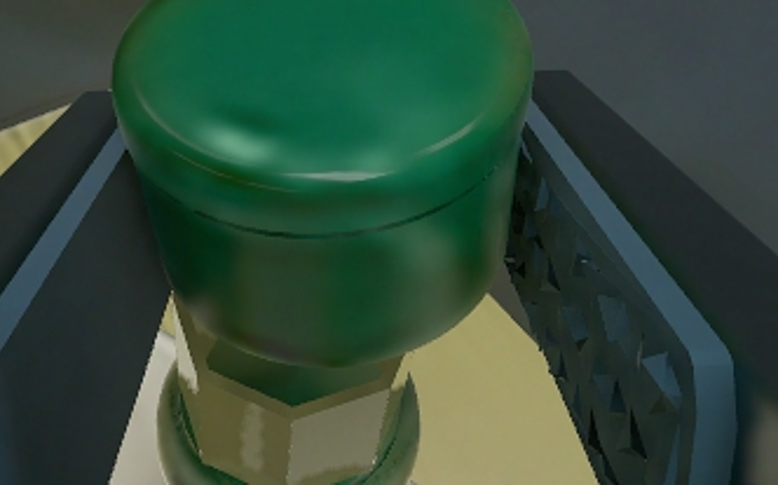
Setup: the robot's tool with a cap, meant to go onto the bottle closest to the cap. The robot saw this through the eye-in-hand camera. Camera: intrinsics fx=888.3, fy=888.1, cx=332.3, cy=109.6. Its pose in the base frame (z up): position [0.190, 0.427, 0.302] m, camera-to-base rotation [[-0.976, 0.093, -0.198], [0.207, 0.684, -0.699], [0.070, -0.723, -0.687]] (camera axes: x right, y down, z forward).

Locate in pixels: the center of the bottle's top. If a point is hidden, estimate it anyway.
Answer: [298, 301]

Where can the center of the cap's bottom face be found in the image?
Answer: [333, 219]

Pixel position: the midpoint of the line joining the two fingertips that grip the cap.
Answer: [329, 167]

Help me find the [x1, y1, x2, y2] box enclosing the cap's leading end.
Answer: [161, 105, 506, 370]

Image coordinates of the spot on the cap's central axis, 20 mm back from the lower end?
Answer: [321, 63]

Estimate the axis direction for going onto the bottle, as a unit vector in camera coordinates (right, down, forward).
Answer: [-0.07, 0.72, 0.69]

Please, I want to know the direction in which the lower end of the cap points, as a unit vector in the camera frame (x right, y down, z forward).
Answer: [0.05, 0.75, 0.66]

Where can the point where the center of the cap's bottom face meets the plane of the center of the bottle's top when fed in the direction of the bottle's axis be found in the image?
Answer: [322, 315]

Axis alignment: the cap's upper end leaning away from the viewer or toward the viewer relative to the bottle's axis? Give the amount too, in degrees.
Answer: away, 1°

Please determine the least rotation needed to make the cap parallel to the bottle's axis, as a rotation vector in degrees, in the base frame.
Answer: [-3, -6, 0]

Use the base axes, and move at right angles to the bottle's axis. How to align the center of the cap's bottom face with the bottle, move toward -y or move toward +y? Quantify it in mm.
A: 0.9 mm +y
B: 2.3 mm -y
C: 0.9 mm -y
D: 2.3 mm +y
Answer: B

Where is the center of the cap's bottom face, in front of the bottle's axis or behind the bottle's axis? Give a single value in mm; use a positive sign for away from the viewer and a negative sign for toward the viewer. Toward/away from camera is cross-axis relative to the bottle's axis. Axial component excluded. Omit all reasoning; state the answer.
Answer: -1.6

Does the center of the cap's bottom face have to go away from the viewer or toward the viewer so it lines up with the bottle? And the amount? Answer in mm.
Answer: away, 1.6 mm

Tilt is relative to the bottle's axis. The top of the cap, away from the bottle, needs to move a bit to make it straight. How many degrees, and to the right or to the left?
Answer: 7° to the right

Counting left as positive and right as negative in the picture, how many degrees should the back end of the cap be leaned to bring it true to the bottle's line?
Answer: -7°
